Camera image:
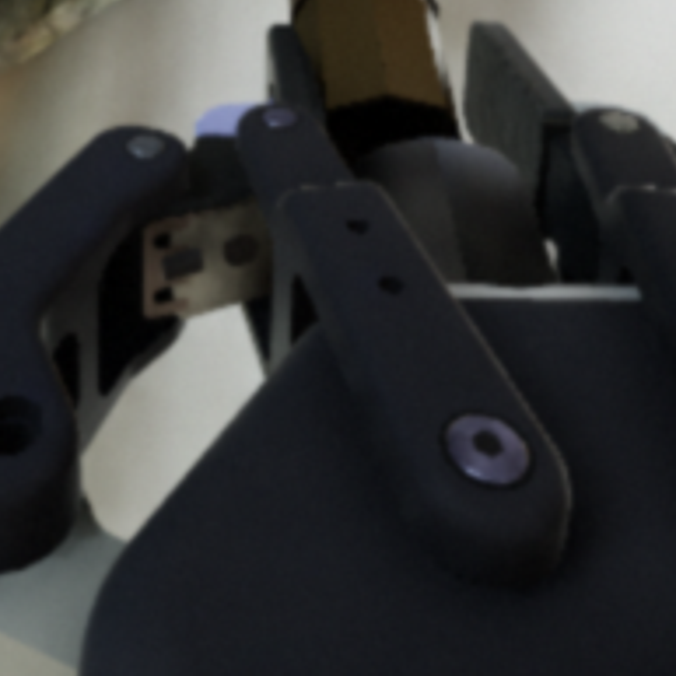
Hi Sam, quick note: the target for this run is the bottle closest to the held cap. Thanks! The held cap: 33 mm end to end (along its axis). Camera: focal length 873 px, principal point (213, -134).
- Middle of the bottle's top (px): (381, 141)
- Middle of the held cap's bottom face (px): (423, 196)
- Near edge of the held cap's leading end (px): (414, 134)
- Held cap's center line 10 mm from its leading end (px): (436, 256)
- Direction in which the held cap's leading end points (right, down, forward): [0.01, -0.57, 0.82]
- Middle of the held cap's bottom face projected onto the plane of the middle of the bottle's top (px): (415, 150)
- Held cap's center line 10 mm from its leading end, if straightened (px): (434, 260)
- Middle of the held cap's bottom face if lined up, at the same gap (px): (388, 188)

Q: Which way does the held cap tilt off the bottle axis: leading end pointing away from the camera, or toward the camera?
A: Away

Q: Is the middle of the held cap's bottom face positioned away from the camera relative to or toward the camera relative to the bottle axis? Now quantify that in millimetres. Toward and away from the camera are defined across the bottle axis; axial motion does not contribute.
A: Away, 3 mm
